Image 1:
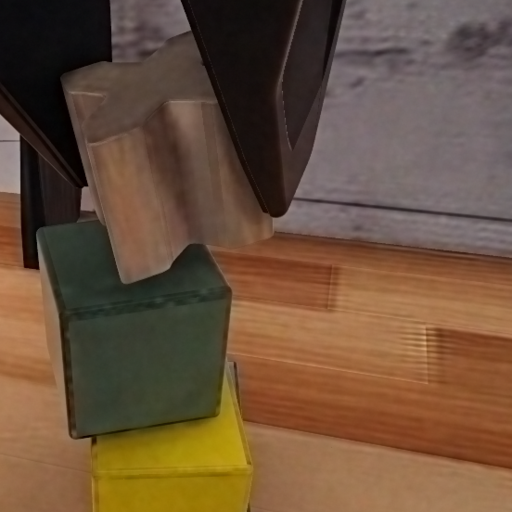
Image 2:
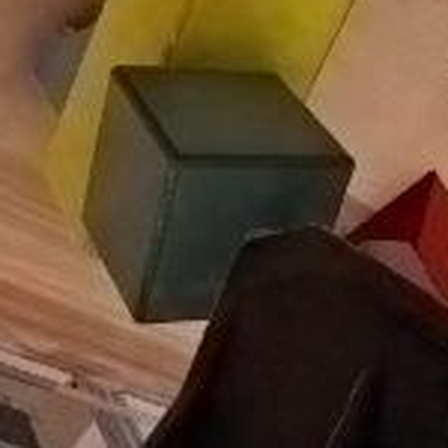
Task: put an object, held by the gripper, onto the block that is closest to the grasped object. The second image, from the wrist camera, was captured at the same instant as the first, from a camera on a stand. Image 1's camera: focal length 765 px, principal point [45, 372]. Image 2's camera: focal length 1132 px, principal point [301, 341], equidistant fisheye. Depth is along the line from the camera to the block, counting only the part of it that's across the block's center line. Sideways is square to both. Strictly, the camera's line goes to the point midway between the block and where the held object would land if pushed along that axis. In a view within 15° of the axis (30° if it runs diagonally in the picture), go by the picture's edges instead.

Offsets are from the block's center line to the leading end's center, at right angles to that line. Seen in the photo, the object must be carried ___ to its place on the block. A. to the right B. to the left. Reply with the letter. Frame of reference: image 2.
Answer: B

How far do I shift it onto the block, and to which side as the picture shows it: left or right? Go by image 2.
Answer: 2.6 mm to the left

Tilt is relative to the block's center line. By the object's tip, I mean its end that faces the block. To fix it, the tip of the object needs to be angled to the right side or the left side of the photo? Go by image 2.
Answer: It needs to be angled to the left side.

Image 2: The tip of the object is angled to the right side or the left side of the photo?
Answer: It is angled to the right side.

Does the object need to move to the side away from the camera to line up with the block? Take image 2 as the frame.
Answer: No

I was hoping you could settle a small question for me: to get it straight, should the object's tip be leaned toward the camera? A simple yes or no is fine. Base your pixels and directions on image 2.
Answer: Yes

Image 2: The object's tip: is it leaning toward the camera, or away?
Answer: away

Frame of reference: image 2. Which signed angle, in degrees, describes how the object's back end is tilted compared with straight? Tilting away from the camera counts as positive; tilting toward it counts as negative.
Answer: -7°
